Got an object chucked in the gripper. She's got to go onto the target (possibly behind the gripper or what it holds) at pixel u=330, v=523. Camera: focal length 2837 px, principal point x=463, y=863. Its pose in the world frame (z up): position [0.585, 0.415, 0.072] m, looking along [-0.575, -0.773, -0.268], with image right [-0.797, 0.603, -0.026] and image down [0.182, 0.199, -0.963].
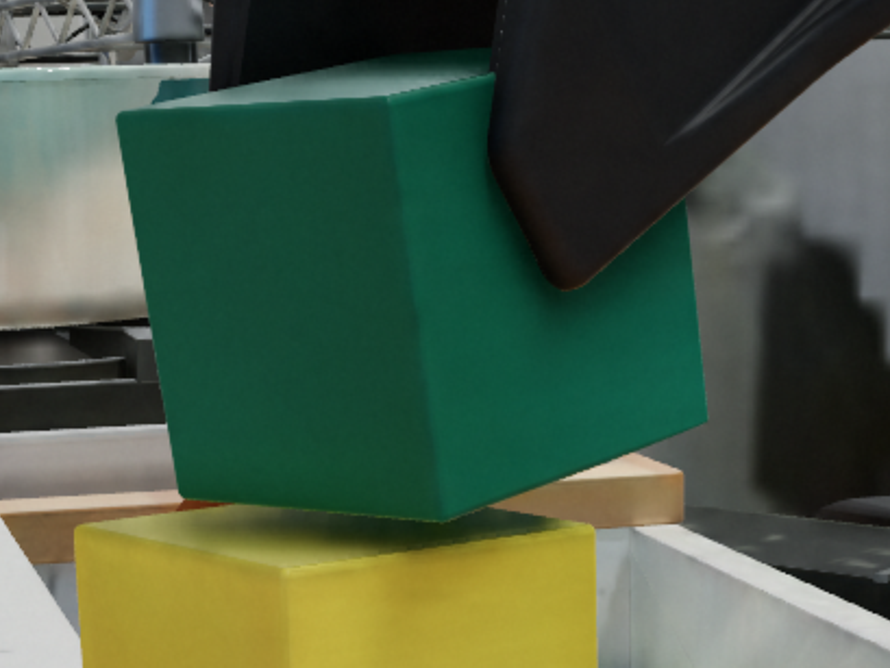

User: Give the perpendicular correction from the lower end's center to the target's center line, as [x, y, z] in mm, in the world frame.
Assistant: [8.4, -3.2, 0.0]
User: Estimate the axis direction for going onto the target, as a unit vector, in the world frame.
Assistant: [0.00, 0.00, -1.00]
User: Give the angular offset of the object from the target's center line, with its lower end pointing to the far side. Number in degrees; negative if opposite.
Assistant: 4
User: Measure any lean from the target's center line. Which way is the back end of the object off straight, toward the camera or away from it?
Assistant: Toward the camera, by 4°.
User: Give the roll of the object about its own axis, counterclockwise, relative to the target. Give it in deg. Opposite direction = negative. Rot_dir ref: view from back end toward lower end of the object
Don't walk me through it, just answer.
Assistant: 9
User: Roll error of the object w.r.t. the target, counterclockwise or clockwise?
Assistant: Counterclockwise
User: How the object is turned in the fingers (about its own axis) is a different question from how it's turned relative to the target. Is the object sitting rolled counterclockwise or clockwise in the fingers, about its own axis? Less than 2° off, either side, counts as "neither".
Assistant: Counterclockwise
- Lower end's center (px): x=444, y=464
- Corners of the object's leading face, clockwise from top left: x=175, y=501, x=444, y=412, x=713, y=427, x=443, y=525
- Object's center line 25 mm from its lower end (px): x=398, y=128
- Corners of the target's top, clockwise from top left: x=67, y=524, x=371, y=485, x=602, y=523, x=281, y=570
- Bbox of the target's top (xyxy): [67, 485, 602, 570]
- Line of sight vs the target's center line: 81°
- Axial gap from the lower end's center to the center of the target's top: 3.9 mm
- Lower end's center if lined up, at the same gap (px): x=328, y=471
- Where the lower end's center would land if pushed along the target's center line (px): x=445, y=515
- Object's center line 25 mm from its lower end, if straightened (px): x=434, y=124
